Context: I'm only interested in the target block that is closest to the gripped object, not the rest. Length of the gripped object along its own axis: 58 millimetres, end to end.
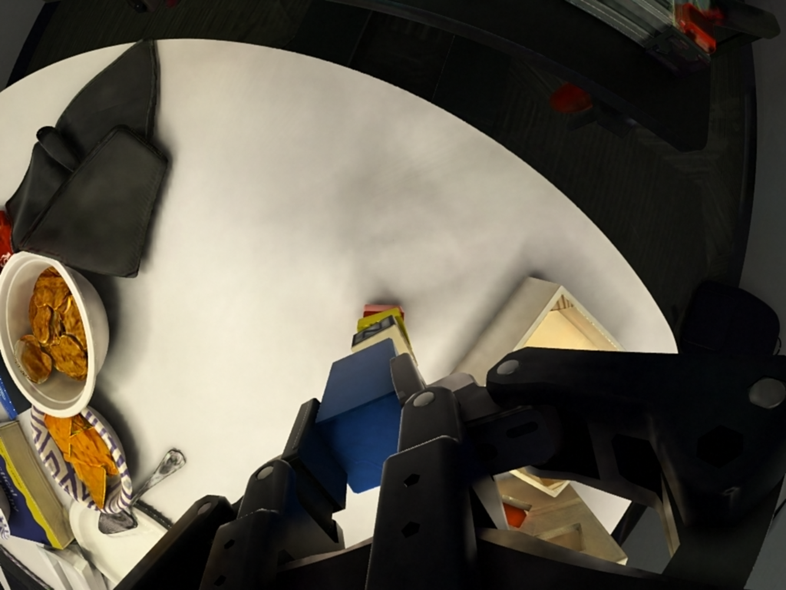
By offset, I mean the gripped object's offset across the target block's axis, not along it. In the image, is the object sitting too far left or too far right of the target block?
Left
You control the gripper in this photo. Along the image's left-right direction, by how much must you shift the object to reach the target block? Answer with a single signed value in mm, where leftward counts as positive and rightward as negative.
-6.2 mm
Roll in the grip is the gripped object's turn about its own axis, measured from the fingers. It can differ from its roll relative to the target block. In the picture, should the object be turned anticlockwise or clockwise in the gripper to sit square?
anticlockwise
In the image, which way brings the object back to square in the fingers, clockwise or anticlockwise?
anticlockwise
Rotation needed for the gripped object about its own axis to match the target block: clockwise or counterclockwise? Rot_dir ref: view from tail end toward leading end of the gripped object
counterclockwise
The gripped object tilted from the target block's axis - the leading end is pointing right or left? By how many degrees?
0 deg
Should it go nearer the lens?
No
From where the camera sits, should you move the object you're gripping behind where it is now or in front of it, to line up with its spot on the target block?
Behind
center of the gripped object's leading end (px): [374, 378]
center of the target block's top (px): [384, 357]
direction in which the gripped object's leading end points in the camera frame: [-0.06, -0.14, 0.99]
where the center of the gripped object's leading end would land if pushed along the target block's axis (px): [373, 348]
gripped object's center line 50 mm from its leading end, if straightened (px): [376, 434]
